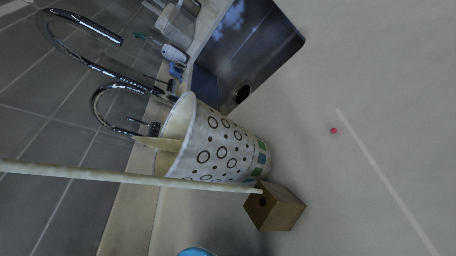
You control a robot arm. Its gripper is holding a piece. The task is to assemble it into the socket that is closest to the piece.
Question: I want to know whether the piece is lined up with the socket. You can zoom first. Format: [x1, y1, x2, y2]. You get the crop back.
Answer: [210, 140, 310, 240]
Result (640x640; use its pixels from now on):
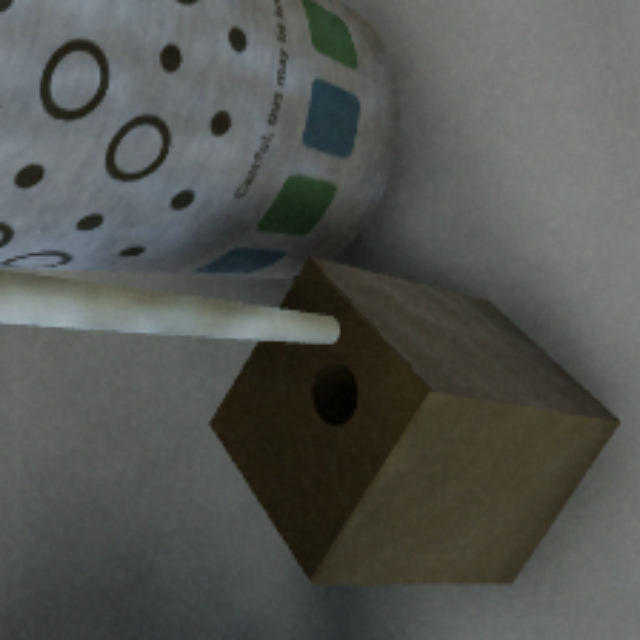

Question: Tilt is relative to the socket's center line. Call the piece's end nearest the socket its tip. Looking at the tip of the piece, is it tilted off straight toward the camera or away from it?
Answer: Toward

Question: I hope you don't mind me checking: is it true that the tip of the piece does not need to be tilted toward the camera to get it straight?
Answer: Yes

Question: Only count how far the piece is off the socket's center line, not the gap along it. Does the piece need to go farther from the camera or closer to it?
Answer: Farther from the camera, by 1.8 mm.

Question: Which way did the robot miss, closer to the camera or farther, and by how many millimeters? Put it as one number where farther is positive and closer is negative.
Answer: -1.8 mm

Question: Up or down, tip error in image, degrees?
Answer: Up 3.3°

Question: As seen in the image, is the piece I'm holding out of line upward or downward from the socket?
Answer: upward

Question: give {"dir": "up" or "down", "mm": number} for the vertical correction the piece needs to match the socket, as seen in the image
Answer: {"dir": "down", "mm": 7.4}
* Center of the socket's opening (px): (334, 393)
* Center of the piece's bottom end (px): (332, 330)
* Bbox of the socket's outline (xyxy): [312, 361, 358, 426]
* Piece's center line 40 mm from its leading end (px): (58, 301)
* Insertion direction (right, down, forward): [0.78, 0.34, 0.53]
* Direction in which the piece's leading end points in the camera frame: [0.84, 0.27, 0.47]
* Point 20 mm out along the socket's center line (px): (219, 377)
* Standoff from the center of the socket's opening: 3.3 mm
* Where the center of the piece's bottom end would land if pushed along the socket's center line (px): (349, 333)
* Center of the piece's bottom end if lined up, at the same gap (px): (317, 391)
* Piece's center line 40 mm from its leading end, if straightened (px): (79, 281)
